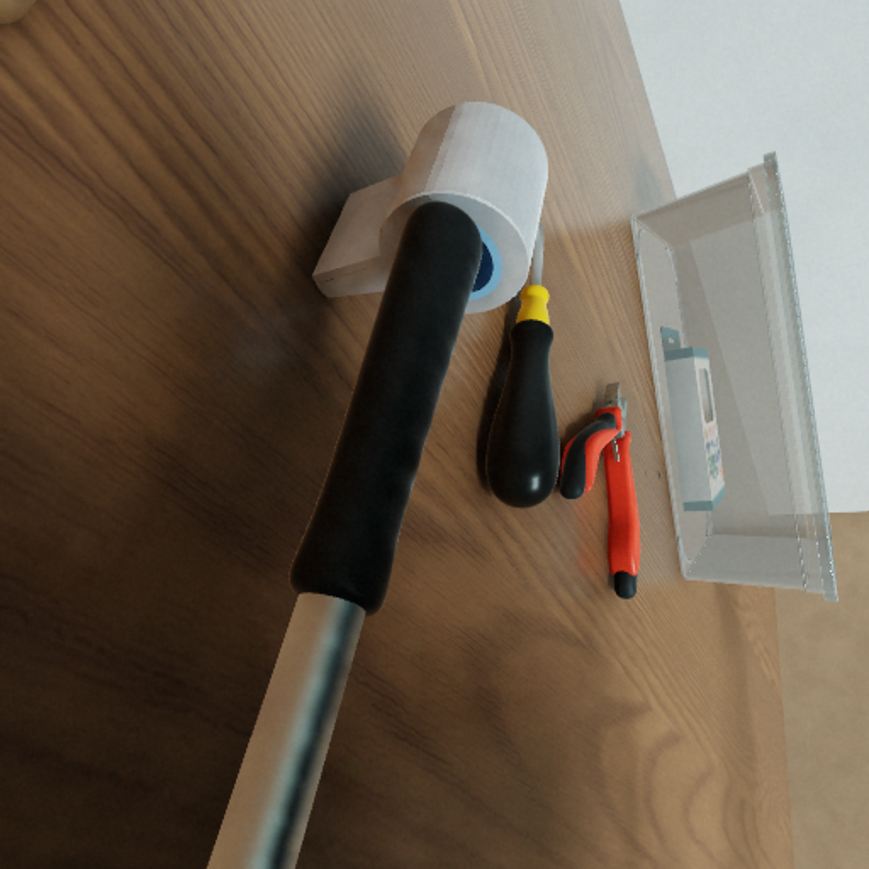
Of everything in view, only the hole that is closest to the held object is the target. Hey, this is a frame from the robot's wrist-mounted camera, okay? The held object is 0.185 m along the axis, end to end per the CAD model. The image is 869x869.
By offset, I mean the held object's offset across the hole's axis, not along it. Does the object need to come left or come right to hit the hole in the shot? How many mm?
Right, 3.0 mm
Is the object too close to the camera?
Yes.
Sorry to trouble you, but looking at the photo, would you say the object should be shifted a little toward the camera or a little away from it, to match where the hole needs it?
away
